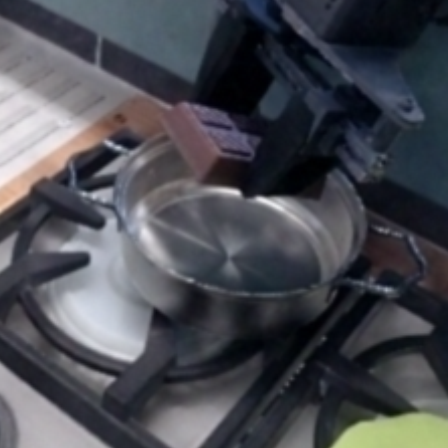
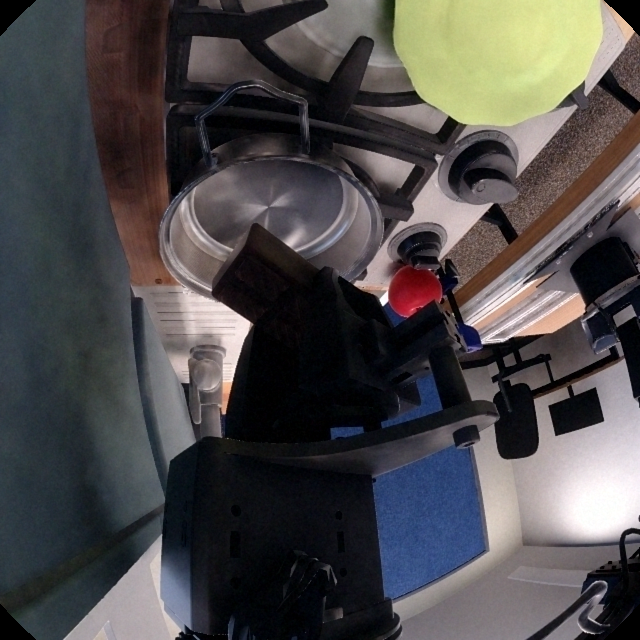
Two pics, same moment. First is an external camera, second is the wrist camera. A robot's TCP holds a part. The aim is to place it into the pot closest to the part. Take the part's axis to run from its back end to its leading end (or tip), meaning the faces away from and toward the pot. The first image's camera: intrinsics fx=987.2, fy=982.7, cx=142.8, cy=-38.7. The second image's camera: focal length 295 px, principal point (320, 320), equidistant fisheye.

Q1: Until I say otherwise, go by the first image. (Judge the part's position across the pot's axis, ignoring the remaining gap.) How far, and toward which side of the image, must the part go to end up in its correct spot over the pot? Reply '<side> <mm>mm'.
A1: right 2mm
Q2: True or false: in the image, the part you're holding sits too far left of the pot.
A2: True
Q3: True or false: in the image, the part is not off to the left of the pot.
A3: False
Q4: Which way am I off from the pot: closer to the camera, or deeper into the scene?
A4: Closer to the camera.
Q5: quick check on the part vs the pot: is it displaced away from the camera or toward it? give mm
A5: toward the camera, 10 mm
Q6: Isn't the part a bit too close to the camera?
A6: Yes
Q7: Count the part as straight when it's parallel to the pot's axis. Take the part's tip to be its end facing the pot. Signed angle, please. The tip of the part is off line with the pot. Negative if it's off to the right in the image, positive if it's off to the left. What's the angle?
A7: 26°
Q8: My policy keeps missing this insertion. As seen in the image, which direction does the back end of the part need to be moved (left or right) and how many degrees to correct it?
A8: Left, 26 degrees
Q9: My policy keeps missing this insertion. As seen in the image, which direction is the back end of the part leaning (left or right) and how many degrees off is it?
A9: Right, 26 degrees
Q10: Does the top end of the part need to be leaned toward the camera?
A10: Yes
